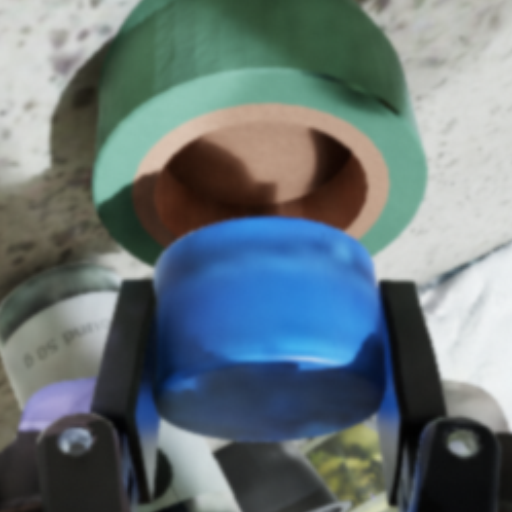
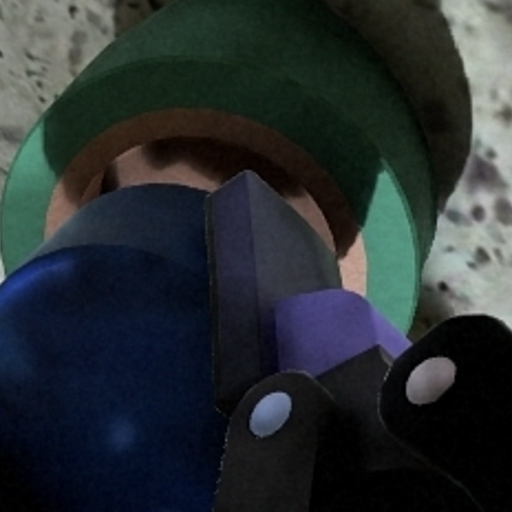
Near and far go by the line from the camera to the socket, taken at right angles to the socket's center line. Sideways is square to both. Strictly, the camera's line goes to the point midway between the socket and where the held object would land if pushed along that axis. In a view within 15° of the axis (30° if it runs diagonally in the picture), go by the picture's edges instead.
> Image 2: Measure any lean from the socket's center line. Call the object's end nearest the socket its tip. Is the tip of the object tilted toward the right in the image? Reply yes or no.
yes
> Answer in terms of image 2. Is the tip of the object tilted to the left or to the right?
The tip is tilted to the right.
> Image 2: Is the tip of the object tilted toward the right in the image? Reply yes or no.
yes
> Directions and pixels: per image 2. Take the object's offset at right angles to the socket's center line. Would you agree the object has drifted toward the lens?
Yes
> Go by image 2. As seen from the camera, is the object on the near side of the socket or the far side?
near
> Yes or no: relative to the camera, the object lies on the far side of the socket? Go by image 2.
No
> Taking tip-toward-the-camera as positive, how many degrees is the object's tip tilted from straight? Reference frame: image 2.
-4 degrees
